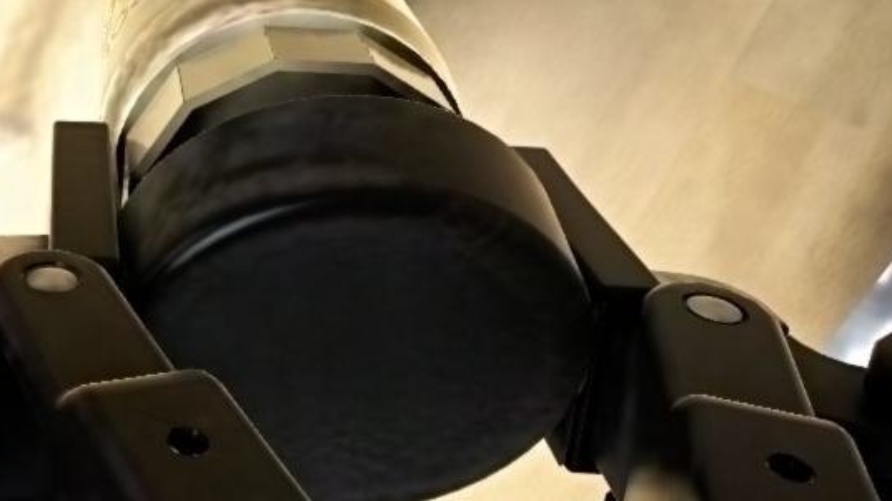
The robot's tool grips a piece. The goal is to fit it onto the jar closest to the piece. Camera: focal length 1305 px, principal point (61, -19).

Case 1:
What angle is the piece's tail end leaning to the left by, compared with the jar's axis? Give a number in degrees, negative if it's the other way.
5

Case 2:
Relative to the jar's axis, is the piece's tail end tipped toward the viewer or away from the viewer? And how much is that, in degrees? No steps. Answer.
14° away

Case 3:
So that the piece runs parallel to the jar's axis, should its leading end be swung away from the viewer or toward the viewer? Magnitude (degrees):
14° away
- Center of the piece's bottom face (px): (326, 264)
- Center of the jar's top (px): (305, 230)
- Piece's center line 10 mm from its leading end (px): (341, 333)
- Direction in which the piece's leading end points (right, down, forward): [0.02, -0.54, 0.84]
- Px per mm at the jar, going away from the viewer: 7.7
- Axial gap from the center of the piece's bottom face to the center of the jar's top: 8.0 mm
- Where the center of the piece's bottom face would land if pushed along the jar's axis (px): (314, 228)
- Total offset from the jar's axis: 1.1 mm
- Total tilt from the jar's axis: 15°
